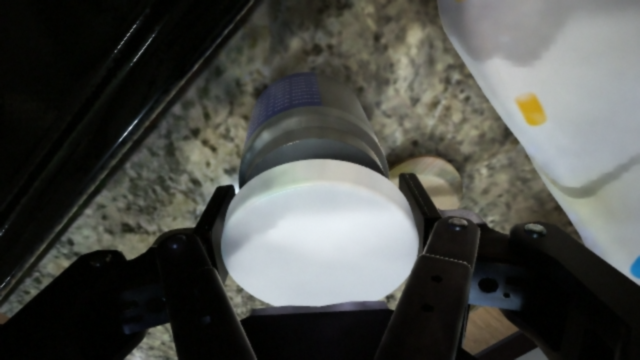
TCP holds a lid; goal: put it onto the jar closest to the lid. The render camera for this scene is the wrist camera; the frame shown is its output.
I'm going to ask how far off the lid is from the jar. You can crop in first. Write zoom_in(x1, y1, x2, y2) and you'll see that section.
zoom_in(130, 40, 420, 330)
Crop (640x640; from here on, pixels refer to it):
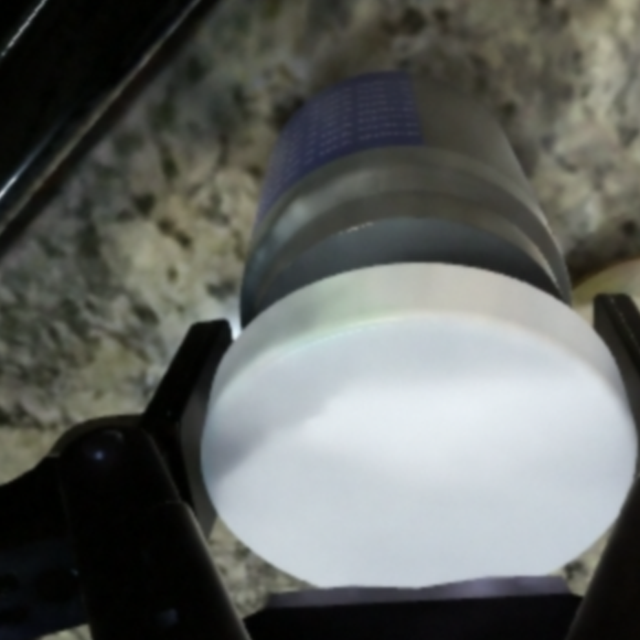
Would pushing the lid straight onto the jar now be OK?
No. Tilt the lid's rear end 3.2° right and 7.8° towards the camera, pivoting on its leading end. Then guide it straight on.
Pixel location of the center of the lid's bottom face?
[418, 429]
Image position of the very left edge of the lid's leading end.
[213, 439]
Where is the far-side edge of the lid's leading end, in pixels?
[431, 551]
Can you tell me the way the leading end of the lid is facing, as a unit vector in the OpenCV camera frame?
[-0.01, -0.63, 0.78]
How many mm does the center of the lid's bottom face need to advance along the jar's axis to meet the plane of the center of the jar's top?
15.9 mm
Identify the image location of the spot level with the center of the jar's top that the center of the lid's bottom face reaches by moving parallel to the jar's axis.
[413, 371]
